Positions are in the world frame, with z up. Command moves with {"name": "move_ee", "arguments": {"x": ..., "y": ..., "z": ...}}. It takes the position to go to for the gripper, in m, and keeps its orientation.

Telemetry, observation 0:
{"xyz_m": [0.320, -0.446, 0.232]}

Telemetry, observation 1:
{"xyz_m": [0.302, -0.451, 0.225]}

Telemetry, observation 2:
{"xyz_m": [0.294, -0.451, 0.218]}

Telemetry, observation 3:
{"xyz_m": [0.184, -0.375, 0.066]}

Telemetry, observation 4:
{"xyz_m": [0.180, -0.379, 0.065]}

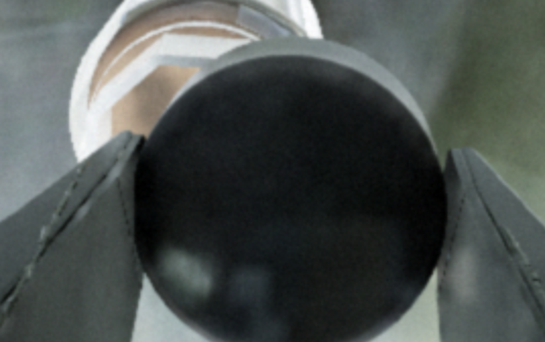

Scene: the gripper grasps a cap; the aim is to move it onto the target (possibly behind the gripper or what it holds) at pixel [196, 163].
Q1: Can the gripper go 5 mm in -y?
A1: {"name": "move_ee", "arguments": {"x": 0.180, "y": -0.384, "z": 0.065}}
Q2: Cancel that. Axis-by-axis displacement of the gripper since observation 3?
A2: [-0.004, -0.004, -0.001]
